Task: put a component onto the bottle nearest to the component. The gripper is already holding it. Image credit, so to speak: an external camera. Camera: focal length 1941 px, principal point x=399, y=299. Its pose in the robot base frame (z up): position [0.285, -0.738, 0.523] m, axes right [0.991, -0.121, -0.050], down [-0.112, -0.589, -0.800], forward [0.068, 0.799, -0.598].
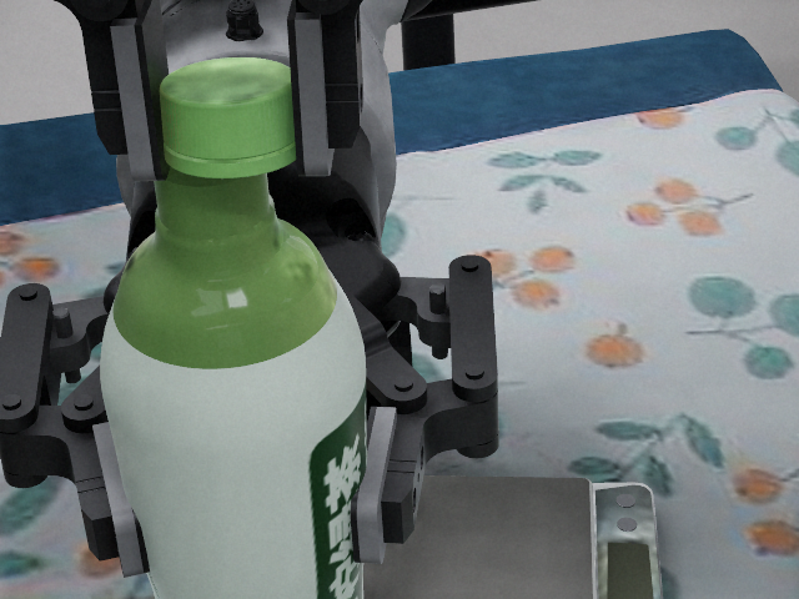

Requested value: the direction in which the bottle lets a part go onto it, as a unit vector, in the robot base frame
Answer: [0.00, 0.00, -1.00]

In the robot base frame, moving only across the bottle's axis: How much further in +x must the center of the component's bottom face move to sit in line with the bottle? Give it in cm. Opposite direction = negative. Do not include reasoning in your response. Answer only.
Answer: -0.6

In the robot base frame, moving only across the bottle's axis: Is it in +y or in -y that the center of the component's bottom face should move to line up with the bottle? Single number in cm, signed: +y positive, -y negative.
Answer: +0.7

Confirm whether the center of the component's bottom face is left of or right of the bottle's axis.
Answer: right

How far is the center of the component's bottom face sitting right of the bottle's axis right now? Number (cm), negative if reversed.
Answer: +0.6

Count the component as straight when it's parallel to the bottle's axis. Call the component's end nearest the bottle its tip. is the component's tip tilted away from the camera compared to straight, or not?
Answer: no

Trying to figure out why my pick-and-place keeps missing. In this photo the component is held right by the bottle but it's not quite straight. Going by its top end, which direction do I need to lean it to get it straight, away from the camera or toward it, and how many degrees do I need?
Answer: Toward the camera, 10°

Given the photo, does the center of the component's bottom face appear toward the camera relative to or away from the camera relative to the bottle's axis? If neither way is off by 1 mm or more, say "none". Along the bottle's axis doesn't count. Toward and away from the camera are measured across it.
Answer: toward

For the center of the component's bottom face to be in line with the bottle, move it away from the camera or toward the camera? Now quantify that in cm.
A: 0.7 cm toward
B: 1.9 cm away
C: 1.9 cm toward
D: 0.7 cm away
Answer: D

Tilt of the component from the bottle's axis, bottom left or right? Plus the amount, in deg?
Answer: left, 2°

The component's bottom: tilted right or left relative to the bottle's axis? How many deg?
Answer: left, 2°

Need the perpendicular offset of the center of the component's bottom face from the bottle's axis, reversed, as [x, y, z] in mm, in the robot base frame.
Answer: [-6.0, 7.0, 0.0]
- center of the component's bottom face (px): x=234, y=151
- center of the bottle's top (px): x=207, y=155
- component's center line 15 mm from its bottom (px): x=229, y=86
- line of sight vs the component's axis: 68°
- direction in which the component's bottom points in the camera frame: [0.04, 0.89, 0.44]
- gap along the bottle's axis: 0.4 cm
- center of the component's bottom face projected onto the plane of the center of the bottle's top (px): x=236, y=169
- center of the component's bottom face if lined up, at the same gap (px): x=205, y=138
